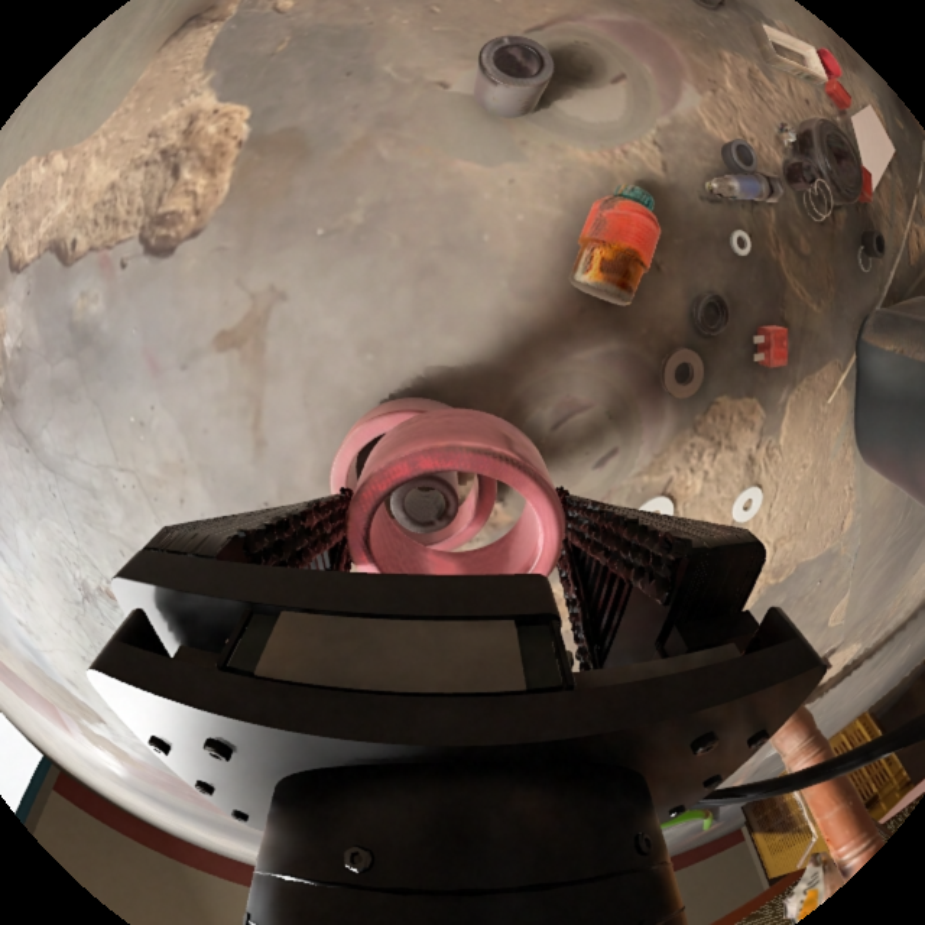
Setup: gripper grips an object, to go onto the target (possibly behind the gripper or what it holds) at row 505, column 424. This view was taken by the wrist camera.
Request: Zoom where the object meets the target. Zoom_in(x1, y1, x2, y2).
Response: zoom_in(310, 350, 560, 600)
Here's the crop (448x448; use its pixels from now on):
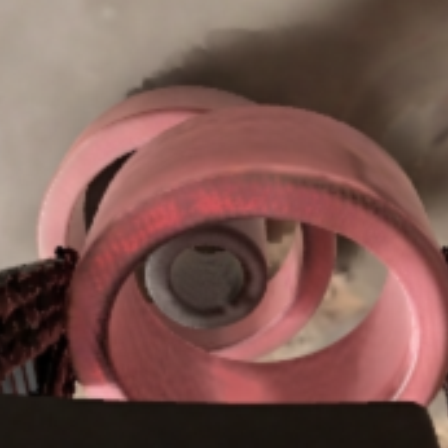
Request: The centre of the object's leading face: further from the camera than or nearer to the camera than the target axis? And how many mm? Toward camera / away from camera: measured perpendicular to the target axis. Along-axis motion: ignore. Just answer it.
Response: nearer, 9.8 mm
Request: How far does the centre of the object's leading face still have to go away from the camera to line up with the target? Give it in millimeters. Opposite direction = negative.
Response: +9.8
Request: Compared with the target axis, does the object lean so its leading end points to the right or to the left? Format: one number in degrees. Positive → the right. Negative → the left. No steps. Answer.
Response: +1
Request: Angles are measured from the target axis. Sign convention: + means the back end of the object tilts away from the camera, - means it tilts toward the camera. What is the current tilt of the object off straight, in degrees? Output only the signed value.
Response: +5
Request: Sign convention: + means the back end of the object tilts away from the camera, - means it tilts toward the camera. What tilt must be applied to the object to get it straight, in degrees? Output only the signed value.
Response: -5
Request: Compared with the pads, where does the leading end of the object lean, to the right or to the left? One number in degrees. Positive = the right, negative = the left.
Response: 0
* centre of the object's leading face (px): x=261, y=262
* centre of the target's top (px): x=206, y=279
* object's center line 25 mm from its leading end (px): x=262, y=339
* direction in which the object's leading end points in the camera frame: [-0.02, -0.48, 0.88]
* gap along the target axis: 9.7 mm
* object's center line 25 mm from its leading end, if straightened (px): x=265, y=330
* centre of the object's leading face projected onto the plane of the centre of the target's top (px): x=259, y=241
